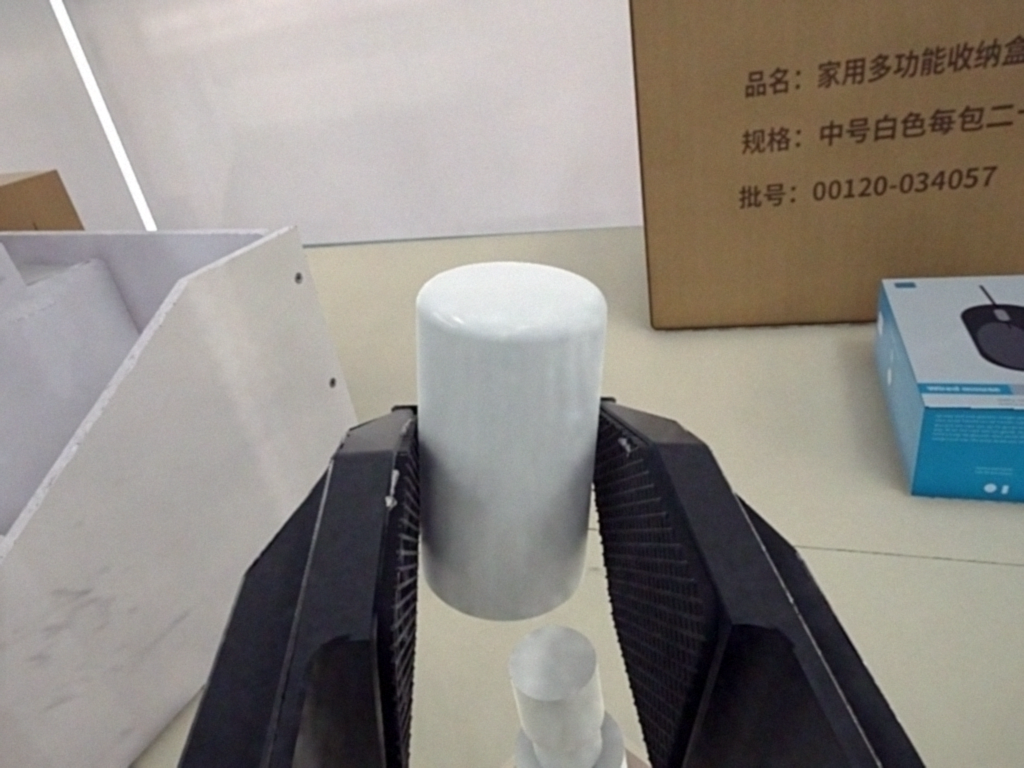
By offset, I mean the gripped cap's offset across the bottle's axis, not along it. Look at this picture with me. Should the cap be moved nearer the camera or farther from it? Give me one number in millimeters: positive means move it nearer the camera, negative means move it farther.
+0.9 mm

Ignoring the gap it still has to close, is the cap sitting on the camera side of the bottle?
No

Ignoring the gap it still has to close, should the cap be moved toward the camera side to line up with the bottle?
Yes

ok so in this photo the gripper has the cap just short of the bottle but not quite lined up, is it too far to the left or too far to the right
too far to the left

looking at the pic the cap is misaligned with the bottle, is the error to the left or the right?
to the left

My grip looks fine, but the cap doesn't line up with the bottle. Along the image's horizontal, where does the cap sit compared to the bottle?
To the left of it.

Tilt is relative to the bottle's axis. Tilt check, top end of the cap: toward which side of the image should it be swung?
Left
